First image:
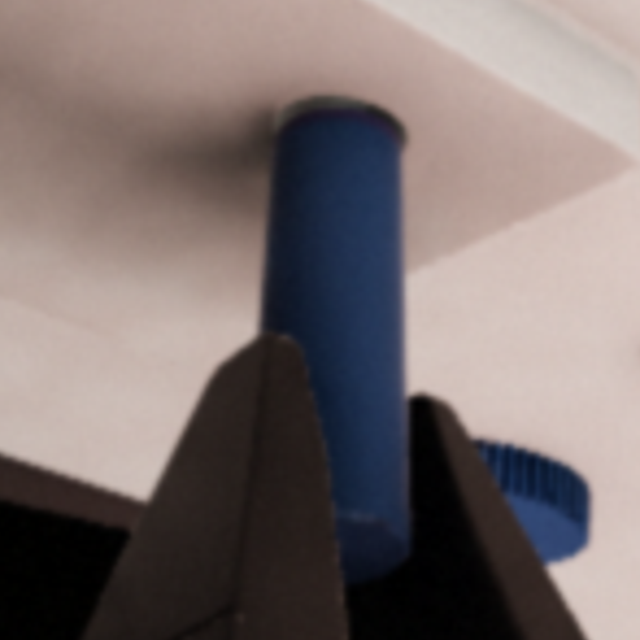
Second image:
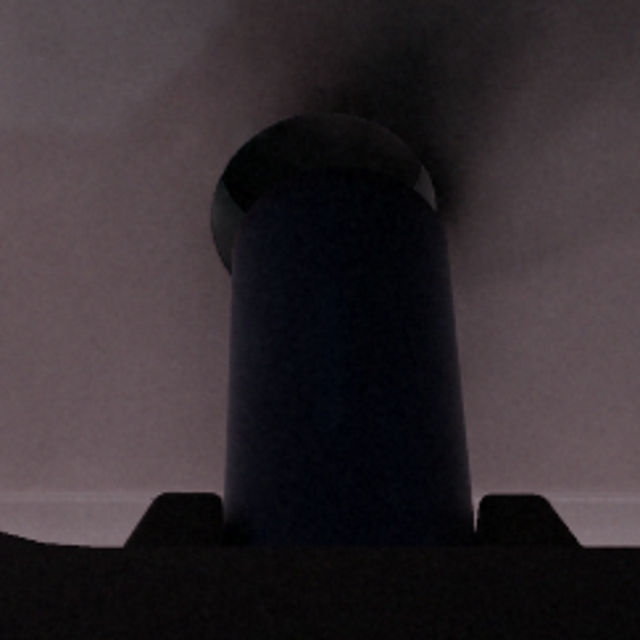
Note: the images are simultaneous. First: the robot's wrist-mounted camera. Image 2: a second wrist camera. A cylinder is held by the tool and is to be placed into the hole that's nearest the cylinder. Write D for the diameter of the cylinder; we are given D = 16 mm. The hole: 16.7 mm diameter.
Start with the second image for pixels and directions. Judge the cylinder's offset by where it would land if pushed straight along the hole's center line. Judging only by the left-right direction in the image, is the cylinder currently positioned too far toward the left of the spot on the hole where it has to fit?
No
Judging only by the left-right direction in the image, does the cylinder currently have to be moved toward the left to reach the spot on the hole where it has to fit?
Yes
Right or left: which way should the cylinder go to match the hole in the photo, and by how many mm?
Left, 1 mm
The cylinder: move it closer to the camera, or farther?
Closer
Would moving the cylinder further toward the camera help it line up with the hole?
Yes
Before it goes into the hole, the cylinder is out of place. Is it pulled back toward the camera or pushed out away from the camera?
Pushed out
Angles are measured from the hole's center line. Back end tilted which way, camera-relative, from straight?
Away from the camera.
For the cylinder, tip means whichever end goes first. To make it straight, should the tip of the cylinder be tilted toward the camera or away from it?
The tip should be tilted 10° away from the camera.
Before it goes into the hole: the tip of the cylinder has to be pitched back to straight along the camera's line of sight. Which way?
Away from the lens
